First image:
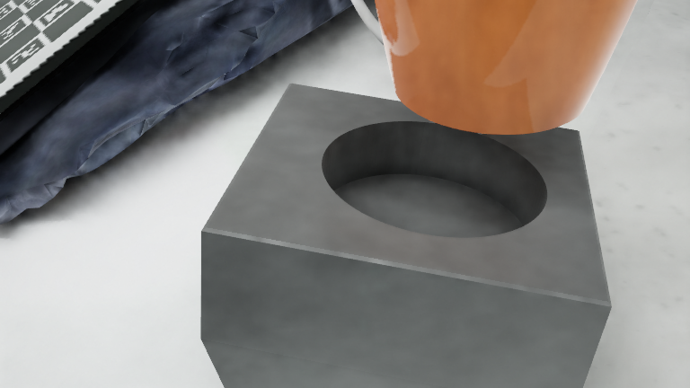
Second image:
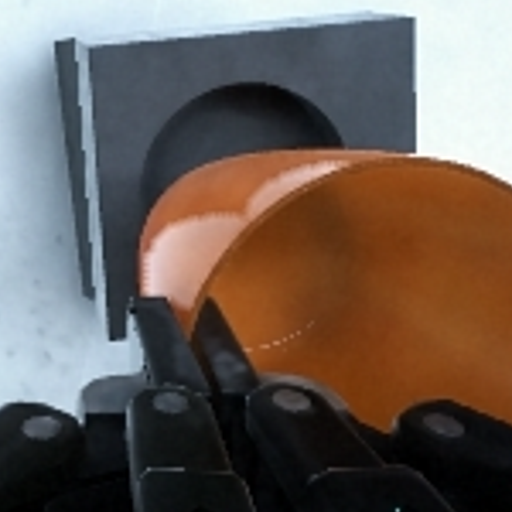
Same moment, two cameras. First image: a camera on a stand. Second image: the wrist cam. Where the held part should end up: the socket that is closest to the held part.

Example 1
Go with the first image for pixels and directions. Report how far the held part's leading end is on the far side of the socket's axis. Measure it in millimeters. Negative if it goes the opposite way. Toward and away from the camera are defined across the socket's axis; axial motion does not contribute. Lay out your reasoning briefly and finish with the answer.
The first image: leading end at (488, 93), socket at (434, 172)
The second image: leading end at (230, 251), socket at (245, 187)
Let g be the gap along the axis, d the offset away from the first image's camera, and s the offset to the right in the first image
s ≈ 9.8 mm
In the first image it looks 22.8 mm out along the axis: 0.87 g + 0.49 d - 0.01 s = 22.8
In the second image it looks 15.3 mm across the axis (down is positive): 0.75 d + 0.66 s = 15.3
Solving: g = 19.7 mm, d = 11.8 mm
Answer: +11.8
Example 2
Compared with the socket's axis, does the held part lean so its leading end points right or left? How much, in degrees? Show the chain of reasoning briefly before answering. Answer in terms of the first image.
Leading end at (488, 93)
20 mm back along its center line: (497, 18)
If it were straight, that would be at (504, 19)
The difference has a component of 7.1 px left
At about 4.1 px/mm, that's 7.1 / 4.1 = 1.7 mm
Its tail end leans asin(1.7 / 20) = 5° that way, so its leading end points right
Answer: 5° right
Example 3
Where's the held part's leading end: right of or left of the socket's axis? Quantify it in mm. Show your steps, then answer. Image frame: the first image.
Leading end at (488, 93), socket at (434, 172)
Gap along the axis ≈ 19.7 mm
Pushed straight in, it lands at (474, 159)
Its miss has a component of 37.1 px right
Scale that way ≈ 3.77 px/mm
Offset = 37.1 / 3.77 = 9.8 mm
Answer: 9.8 mm right
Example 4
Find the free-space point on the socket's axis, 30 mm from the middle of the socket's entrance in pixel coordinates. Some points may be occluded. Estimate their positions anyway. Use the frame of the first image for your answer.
(453, 66)
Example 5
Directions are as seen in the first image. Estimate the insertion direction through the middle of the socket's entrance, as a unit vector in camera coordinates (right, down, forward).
[-0.10, 0.85, 0.52]
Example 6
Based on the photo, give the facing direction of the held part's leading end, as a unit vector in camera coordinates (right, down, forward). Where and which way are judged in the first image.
[-0.01, 0.85, 0.53]
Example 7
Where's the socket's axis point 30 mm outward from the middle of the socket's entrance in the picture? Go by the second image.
(280, 216)
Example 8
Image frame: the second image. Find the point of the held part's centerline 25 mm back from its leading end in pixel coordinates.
(268, 281)
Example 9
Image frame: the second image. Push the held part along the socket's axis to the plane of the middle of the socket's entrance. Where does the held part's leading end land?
(210, 229)
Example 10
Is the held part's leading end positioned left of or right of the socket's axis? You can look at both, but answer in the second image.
left
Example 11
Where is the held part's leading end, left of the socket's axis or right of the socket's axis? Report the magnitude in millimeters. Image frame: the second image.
9.3 mm left
